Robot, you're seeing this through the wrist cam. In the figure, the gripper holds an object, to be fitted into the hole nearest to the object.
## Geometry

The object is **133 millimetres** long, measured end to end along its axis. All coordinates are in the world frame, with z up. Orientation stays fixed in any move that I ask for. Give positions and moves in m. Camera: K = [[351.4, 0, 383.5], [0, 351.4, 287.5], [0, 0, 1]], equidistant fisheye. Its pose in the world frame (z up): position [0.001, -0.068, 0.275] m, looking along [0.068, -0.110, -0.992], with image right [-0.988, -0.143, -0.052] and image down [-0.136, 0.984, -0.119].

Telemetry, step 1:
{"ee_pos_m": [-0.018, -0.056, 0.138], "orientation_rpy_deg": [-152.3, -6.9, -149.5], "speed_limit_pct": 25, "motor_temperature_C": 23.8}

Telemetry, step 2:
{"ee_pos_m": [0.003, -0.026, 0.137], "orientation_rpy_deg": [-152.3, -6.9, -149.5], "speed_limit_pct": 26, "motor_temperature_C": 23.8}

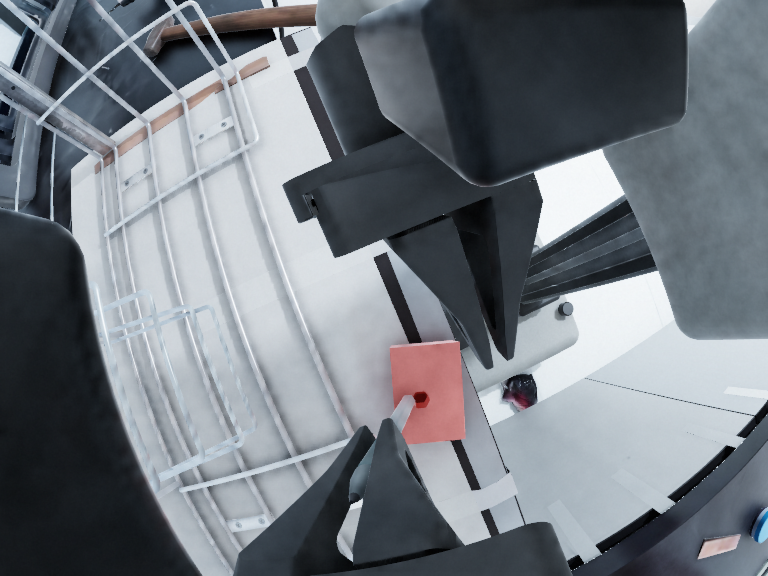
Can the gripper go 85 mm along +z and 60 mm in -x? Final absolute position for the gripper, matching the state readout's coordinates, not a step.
[-0.057, -0.026, 0.222]

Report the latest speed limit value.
26%
